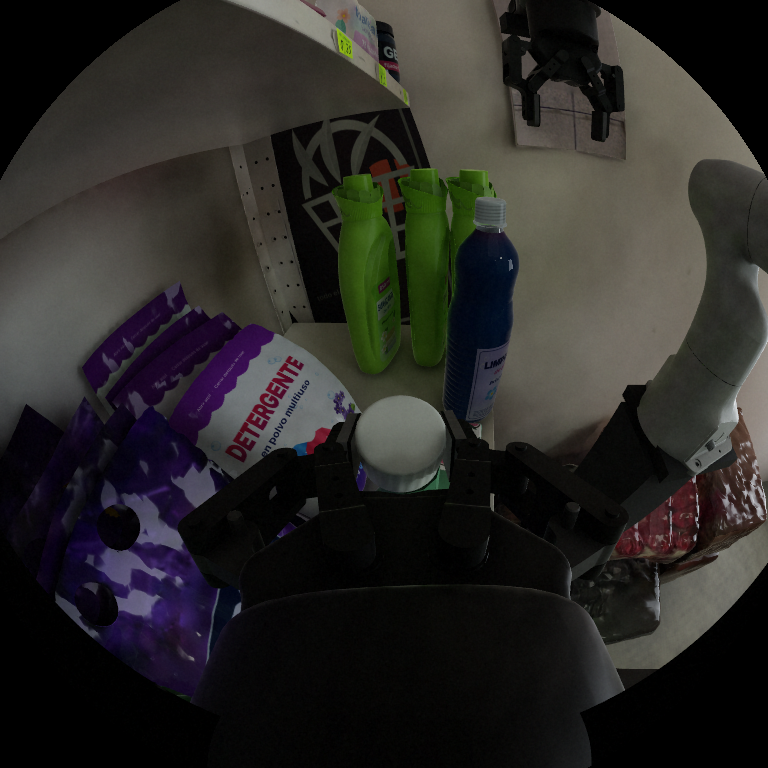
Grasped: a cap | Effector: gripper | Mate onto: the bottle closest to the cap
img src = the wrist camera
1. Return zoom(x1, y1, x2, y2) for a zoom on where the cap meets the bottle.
zoom(320, 380, 470, 530)
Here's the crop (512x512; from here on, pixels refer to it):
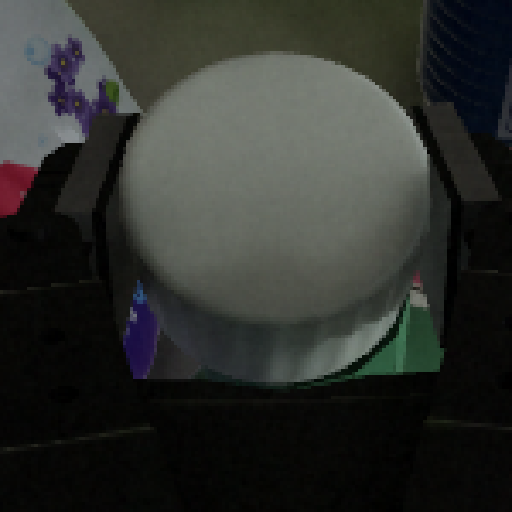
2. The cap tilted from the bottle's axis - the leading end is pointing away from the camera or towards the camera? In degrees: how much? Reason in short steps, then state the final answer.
Leading end at (276, 260)
30 mm back along its center line: (277, 188)
If it were straight, that would be at (263, 145)
The difference has a component of 40.3 px towards the camera
At about 5.84 px/mm, that's 40.3 / 5.84 = 6.9 mm
Its rear end leans asin(6.9 / 30) = 13° that way, so its leading end points away from the camera
Answer: 13° away
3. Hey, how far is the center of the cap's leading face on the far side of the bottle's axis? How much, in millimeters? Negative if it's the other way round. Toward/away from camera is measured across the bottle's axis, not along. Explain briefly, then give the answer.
Leading end at (276, 260), bottle at (297, 285)
Gap along the axis ≈ 7.9 mm
Pushed straight on, it lands at (279, 285)
Its miss has a component of 2.5 px away from the camera
Scale that way ≈ 5.12 px/mm
Offset = 2.5 / 5.12 = 0.5 mm
Answer: 0.5
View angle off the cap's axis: 19°
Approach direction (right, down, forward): [0.10, 0.71, 0.69]
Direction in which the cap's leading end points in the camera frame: [0.04, 0.54, 0.84]
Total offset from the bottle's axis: 3.0 mm
